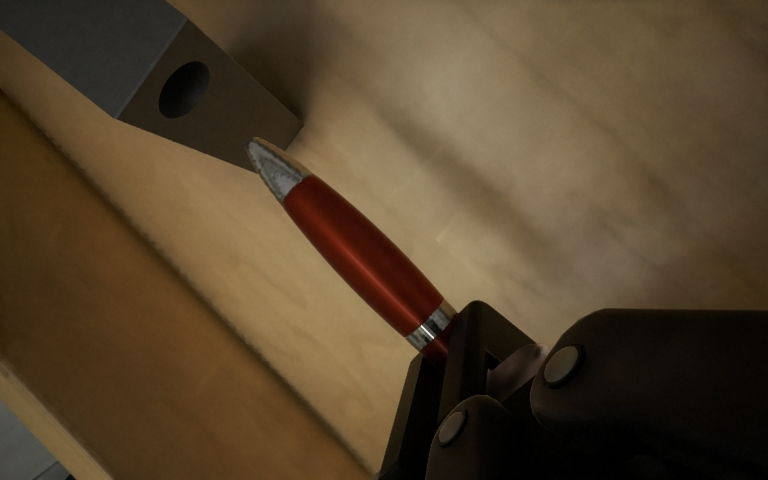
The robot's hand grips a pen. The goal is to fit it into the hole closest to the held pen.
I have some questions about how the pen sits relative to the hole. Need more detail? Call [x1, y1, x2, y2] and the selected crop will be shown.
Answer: [90, 0, 480, 390]
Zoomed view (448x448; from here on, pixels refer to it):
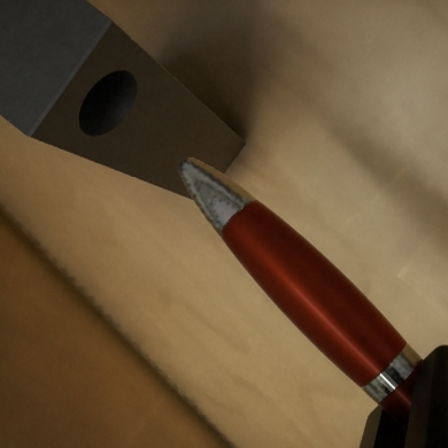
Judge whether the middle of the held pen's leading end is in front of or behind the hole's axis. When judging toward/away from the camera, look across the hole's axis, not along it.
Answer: in front
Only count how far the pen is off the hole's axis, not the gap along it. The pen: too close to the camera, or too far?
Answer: Too close
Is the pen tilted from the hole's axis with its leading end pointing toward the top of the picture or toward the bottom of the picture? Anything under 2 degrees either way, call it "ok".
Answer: up
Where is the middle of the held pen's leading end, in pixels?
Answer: (185, 163)
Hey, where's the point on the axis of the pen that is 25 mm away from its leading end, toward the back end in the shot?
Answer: (276, 257)
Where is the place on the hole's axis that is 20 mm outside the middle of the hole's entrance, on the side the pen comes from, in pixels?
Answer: (186, 163)
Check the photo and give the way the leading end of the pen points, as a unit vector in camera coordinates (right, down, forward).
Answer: [-0.70, -0.71, 0.08]
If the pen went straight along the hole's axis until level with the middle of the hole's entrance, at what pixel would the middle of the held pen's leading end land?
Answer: (98, 97)
